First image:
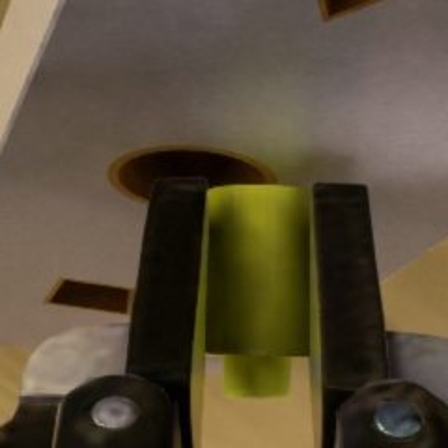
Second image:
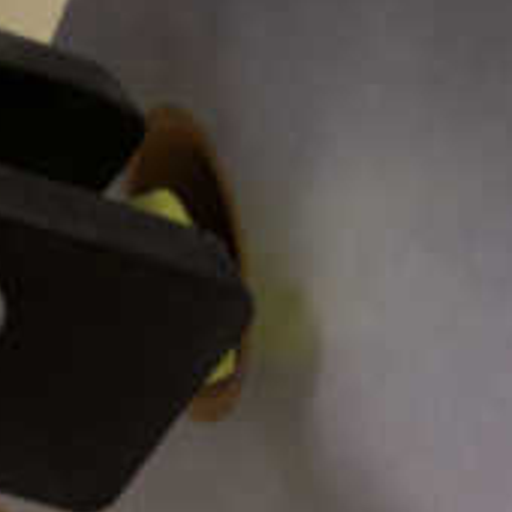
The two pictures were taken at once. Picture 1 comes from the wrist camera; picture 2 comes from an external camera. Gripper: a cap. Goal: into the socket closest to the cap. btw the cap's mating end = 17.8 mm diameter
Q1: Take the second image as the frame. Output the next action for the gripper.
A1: Swing the cap's back end 11.5° up in the image and 8.6° toward the camera, pivoting on its leading end. Shift the cap 12.3 mm away from the camera. Then guide it straight in.
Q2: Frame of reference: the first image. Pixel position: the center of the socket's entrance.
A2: (192, 181)
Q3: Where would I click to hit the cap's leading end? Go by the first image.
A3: (261, 192)
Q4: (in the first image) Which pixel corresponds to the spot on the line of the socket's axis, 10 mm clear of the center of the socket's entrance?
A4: (188, 245)
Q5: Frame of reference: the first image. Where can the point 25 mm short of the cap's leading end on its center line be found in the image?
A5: (258, 375)
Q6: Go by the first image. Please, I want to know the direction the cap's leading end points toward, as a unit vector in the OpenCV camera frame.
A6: [0.02, -0.98, 0.17]
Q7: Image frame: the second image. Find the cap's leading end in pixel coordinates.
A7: (195, 281)
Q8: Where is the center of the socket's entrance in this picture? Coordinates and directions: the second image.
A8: (186, 264)
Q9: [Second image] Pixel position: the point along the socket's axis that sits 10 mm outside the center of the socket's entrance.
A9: (63, 283)
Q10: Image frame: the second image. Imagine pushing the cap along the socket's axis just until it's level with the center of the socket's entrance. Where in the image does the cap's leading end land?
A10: (248, 273)
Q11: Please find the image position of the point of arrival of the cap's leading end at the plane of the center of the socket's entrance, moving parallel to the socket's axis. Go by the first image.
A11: (262, 164)
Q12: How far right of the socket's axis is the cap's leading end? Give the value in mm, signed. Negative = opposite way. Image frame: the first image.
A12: 9.8
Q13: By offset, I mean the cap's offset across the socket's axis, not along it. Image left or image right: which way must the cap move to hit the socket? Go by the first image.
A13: Image left
